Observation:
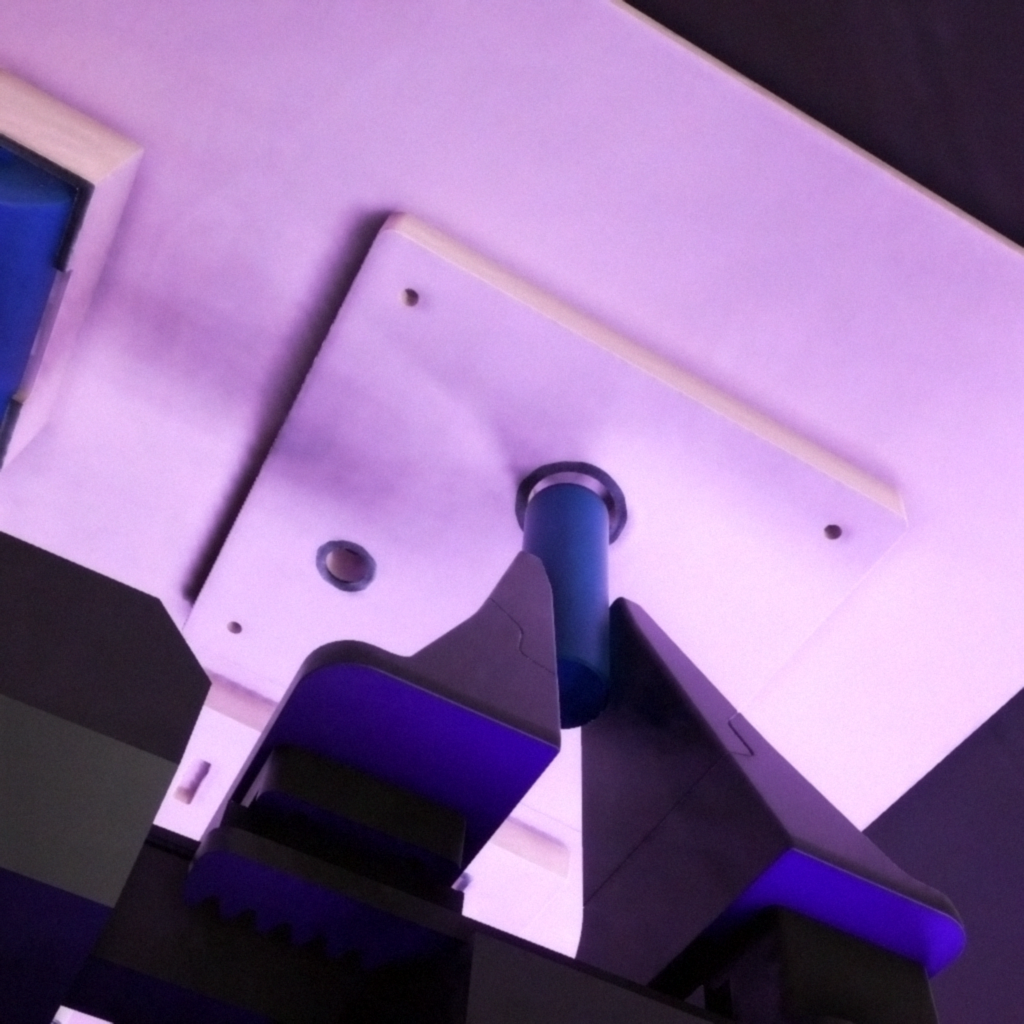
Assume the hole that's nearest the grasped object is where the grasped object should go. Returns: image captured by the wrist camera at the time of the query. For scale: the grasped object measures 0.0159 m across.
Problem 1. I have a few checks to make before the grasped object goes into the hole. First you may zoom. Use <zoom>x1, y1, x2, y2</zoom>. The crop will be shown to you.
<zoom>400, 450, 750, 800</zoom>
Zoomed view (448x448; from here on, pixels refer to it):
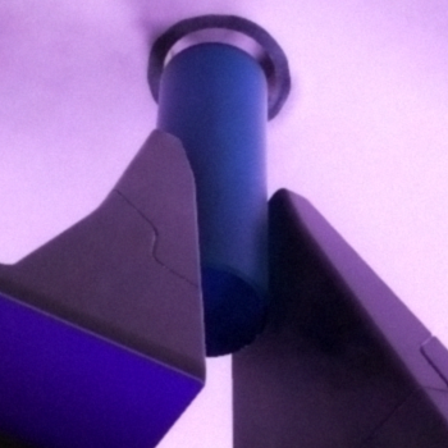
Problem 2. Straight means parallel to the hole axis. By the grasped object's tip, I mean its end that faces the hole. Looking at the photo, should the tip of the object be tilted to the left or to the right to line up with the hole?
To the right.
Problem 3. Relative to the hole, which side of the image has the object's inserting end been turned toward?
Left
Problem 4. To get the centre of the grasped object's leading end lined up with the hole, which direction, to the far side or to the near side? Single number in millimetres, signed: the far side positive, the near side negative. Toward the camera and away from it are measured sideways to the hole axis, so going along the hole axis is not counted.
0.4
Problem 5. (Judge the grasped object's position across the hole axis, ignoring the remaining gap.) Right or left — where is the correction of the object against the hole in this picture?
Right
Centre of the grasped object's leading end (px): [213, 85]
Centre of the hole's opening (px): [219, 76]
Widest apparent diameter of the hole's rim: 113 px
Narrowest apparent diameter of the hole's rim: 95 px
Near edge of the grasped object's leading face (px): [221, 40]
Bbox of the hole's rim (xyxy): [163, 27, 275, 123]
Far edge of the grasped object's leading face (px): [205, 127]
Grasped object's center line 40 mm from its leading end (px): [205, 262]
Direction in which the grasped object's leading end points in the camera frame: [0.06, -0.56, 0.83]
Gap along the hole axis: 3.1 mm
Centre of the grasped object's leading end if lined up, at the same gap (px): [217, 87]
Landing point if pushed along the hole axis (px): [215, 73]
